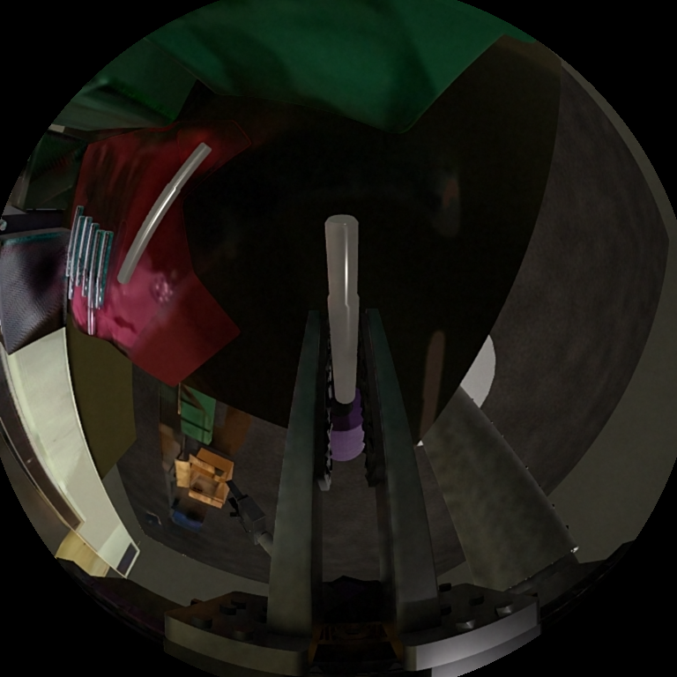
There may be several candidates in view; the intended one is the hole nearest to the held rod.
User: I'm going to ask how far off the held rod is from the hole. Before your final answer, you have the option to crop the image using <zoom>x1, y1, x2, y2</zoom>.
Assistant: <zoom>290, 320, 390, 420</zoom>
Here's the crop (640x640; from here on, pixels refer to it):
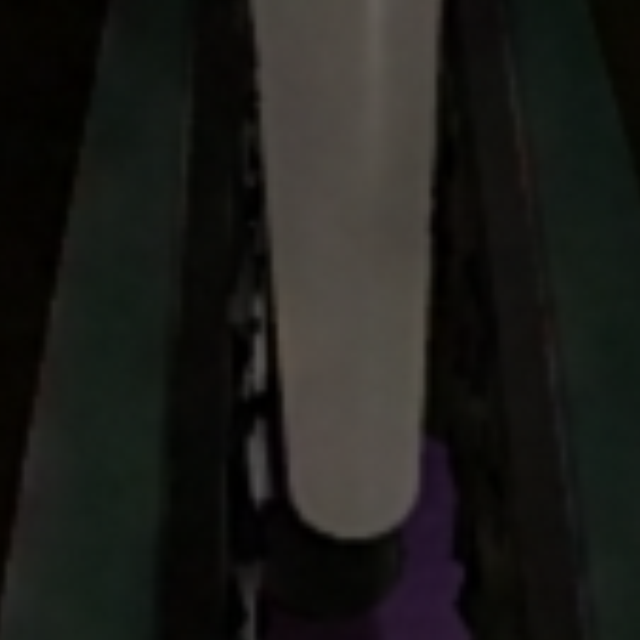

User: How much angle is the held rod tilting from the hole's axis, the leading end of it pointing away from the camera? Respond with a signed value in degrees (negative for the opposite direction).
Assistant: 5.6

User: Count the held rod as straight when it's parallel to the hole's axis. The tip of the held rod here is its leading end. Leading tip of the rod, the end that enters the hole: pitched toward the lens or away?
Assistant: Away

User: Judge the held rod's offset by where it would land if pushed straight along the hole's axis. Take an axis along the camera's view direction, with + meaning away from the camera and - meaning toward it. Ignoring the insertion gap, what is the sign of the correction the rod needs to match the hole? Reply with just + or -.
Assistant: -

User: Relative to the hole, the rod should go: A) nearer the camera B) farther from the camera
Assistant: A

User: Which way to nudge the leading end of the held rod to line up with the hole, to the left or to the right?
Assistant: Left

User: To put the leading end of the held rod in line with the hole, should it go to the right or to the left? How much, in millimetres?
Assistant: 2.2 mm left

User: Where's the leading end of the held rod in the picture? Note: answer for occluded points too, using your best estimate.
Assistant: [354, 490]

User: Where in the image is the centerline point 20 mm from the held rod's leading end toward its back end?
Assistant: [351, 338]

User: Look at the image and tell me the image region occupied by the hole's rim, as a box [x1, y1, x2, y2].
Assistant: [255, 497, 396, 613]

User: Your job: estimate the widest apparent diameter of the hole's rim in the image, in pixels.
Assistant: 142

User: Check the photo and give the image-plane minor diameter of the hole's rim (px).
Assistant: 116

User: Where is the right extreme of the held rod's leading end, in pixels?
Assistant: [417, 488]

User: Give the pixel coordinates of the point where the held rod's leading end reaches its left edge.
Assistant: [290, 492]

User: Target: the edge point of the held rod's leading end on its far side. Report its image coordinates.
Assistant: [352, 436]

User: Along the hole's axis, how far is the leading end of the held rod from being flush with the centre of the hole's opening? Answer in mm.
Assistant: 3.3 mm

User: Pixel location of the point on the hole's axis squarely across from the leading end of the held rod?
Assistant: [325, 530]

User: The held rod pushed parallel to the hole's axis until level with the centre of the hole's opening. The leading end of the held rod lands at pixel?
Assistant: [354, 515]

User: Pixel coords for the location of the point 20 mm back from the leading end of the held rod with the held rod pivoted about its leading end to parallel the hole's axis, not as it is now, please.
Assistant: [351, 315]

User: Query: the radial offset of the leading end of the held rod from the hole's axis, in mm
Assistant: 4.2
